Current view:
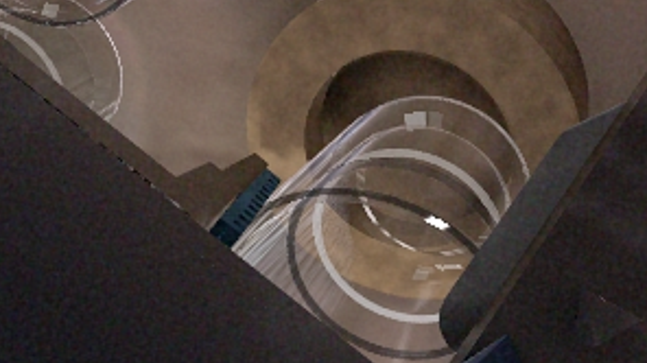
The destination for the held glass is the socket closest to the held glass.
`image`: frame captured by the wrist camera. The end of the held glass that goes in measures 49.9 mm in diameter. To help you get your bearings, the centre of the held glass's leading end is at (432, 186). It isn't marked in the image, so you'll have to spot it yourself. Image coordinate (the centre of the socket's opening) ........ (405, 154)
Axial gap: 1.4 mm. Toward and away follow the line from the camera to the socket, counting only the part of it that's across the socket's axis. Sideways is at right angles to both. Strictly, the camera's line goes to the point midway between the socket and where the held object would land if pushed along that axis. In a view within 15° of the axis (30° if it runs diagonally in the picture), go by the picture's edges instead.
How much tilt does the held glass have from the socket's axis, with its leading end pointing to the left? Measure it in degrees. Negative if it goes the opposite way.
0
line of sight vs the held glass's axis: 29°
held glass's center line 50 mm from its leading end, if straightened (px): (377, 302)
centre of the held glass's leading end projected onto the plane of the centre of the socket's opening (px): (433, 183)
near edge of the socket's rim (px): (452, 63)
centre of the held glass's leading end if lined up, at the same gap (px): (404, 156)
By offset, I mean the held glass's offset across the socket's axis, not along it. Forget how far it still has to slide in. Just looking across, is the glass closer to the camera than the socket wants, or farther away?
farther away
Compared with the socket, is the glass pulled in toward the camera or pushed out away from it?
Pushed out
